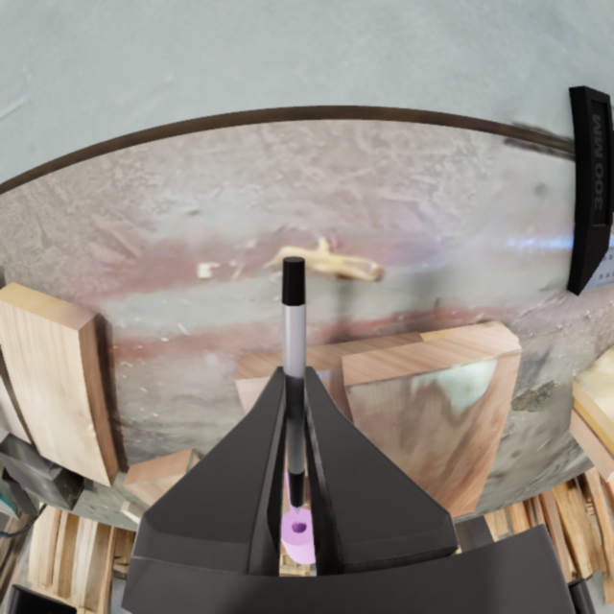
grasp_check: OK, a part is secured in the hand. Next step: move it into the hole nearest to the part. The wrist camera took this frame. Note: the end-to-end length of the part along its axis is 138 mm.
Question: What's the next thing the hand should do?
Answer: Swing the part's rear end 7.2° to the left, pivoting on its leading end. Move the part 1.5 mm to the left. Then push it straight in.
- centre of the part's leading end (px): (297, 513)
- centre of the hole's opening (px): (299, 526)
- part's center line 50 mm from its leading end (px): (296, 461)
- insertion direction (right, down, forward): [0.11, 0.90, 0.43]
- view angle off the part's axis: 27.9°
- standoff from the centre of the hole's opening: 19.1 mm
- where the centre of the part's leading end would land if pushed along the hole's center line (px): (301, 526)
